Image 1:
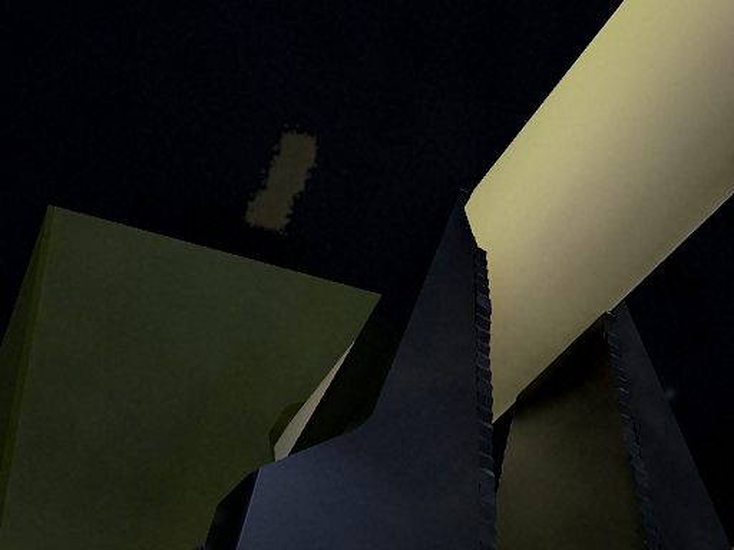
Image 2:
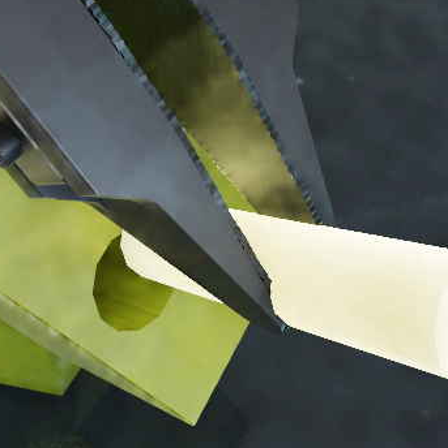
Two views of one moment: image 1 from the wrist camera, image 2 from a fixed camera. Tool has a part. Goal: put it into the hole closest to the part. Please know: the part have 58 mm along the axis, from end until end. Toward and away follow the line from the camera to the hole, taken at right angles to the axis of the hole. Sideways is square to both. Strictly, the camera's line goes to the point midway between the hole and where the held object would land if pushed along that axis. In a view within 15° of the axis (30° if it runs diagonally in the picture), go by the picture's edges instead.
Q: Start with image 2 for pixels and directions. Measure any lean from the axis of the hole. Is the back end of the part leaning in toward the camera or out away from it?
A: toward

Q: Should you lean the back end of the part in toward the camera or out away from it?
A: away

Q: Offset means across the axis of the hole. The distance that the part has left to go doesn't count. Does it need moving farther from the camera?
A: Yes.

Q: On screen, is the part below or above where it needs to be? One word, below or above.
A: above
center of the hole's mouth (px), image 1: (346, 464)
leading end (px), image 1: (336, 473)
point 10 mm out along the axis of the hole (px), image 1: (387, 408)
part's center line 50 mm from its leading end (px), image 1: (685, 89)
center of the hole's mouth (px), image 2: (136, 279)
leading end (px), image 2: (155, 236)
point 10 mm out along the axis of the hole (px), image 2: (174, 292)
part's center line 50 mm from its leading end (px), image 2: (409, 301)
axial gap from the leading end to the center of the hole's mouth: 7.0 mm
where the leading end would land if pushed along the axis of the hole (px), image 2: (128, 229)
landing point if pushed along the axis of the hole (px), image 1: (307, 513)
